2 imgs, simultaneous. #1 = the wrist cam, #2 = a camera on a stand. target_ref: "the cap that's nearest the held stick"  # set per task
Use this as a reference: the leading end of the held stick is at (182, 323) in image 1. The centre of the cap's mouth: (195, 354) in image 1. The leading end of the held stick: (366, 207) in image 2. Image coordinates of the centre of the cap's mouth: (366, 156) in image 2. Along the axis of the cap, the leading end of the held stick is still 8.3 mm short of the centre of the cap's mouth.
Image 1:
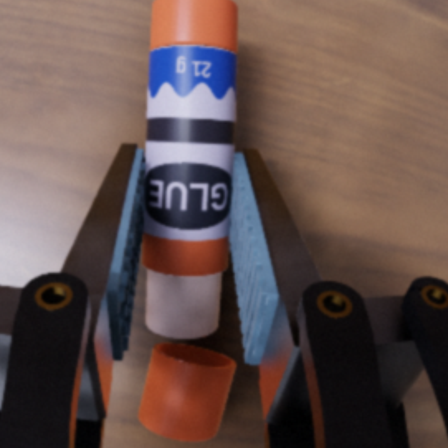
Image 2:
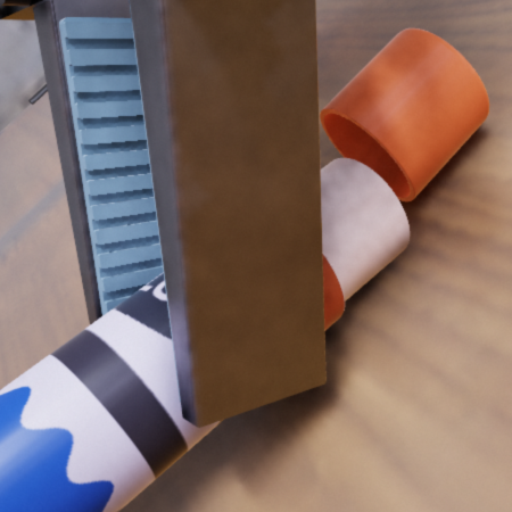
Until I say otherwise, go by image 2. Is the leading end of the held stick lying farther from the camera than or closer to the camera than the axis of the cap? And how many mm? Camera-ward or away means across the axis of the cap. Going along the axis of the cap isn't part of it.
2.7 mm closer
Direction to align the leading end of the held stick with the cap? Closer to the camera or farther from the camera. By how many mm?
2.7 mm farther
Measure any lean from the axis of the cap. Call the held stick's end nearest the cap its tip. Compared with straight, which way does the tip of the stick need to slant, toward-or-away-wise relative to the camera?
Toward the camera
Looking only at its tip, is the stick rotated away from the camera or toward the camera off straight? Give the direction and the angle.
Away from the camera, 16.4°
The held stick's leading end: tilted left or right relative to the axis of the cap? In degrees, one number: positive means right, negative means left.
7.6
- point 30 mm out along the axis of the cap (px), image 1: (216, 261)
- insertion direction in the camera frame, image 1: [-0.22, 0.95, -0.20]
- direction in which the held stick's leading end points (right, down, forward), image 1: [-0.04, 1.00, 0.05]
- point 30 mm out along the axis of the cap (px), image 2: (265, 262)
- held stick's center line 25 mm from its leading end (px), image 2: (275, 280)
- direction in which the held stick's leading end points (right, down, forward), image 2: [0.67, -0.58, 0.45]
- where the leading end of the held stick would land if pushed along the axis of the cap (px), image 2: (394, 177)
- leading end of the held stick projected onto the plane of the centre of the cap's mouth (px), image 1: (176, 347)
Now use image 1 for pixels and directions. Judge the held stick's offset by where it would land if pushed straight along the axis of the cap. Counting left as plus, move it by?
-6.2 mm
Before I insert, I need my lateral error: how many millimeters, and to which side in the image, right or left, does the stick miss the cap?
6.2 mm, left
